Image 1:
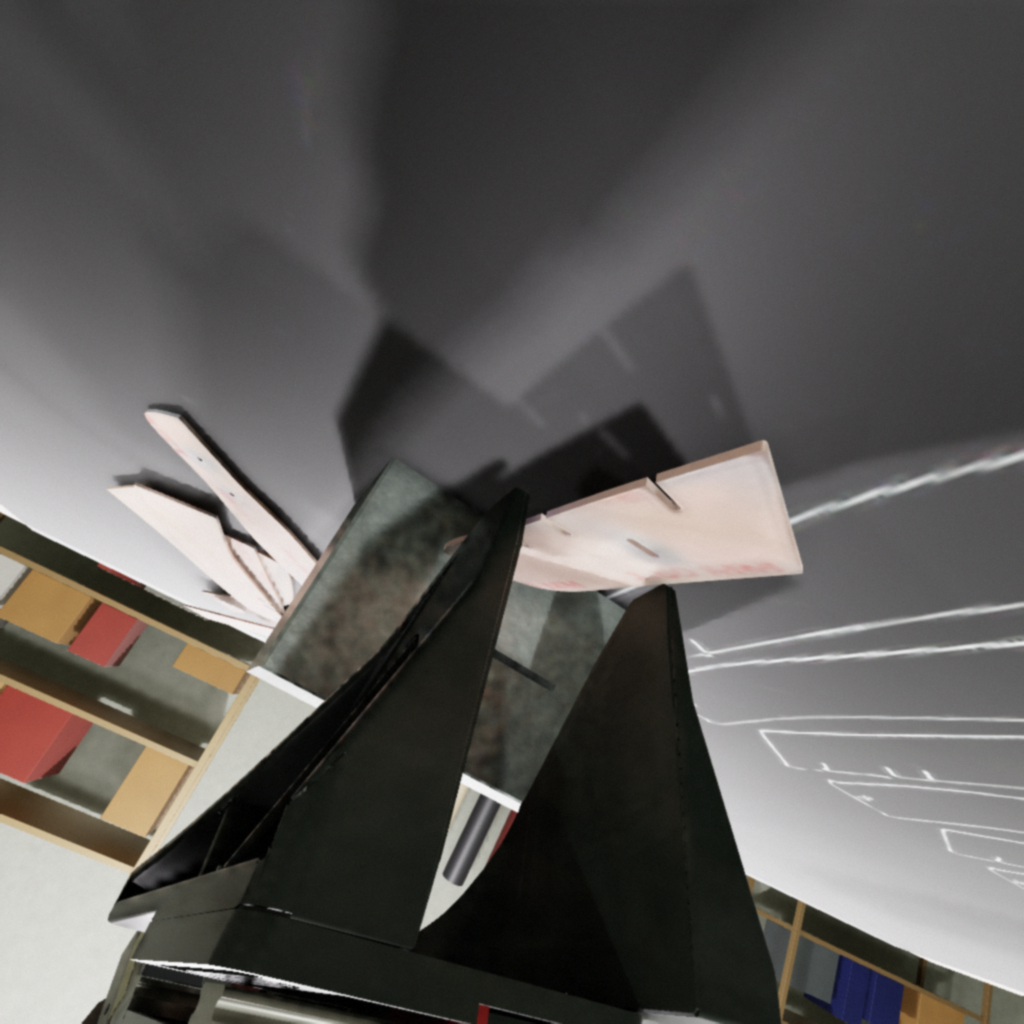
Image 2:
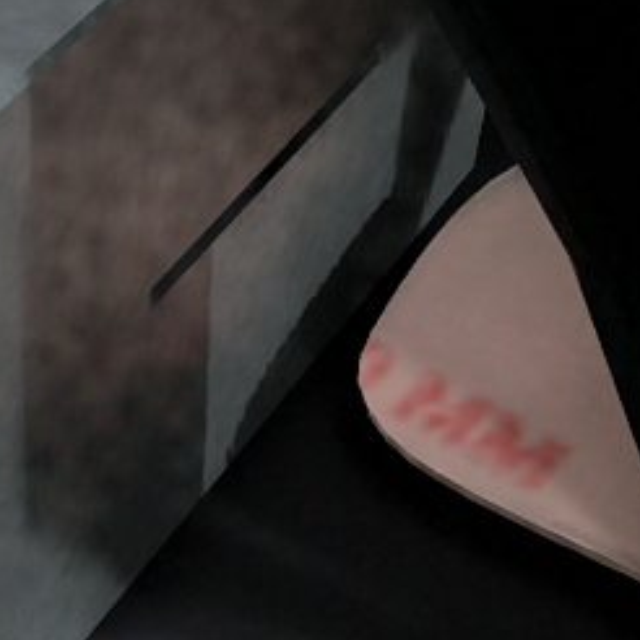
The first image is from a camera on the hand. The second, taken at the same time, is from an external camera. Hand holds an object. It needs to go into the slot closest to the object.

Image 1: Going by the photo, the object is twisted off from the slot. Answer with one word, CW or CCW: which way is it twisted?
CCW
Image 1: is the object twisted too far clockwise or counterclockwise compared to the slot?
counterclockwise
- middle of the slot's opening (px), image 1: (497, 655)
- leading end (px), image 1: (496, 572)
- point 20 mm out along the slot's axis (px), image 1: (528, 651)
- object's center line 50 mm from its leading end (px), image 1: (594, 549)
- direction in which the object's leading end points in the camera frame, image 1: [-0.44, 0.19, 0.88]
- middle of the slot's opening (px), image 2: (272, 168)
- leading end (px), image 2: (410, 275)
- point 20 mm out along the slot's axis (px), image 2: (489, 245)
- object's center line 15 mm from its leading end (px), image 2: (559, 327)
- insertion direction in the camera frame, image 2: [-0.80, -0.38, 0.47]
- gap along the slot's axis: 9 mm
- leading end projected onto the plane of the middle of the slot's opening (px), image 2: (325, 243)
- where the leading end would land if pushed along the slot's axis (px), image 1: (484, 577)
